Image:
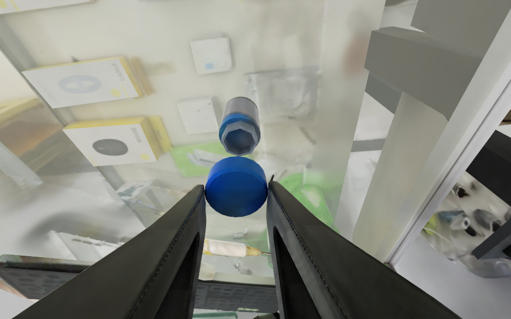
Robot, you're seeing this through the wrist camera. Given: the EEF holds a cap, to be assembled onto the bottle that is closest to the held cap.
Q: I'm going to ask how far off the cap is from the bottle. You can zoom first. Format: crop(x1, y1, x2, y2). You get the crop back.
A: crop(170, 100, 320, 250)
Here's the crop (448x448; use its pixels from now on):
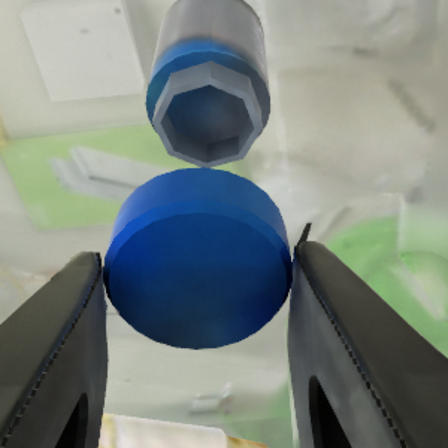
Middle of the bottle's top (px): (207, 126)
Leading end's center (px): (200, 242)
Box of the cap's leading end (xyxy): [111, 167, 286, 307]
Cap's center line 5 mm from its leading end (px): (199, 263)
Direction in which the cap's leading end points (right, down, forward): [-0.06, -0.51, 0.86]
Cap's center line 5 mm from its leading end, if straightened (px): (198, 267)
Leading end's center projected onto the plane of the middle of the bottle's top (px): (206, 125)
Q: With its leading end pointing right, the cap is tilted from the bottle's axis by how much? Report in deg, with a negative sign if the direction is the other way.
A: -1
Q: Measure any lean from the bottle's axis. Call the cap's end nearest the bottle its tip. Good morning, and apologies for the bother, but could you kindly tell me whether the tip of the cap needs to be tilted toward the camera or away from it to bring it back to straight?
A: Toward
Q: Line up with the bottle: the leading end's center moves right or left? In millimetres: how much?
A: 0.1 mm right
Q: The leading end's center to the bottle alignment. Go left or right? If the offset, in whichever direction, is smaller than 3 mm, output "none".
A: none
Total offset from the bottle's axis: 0.3 mm
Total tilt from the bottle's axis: 9°
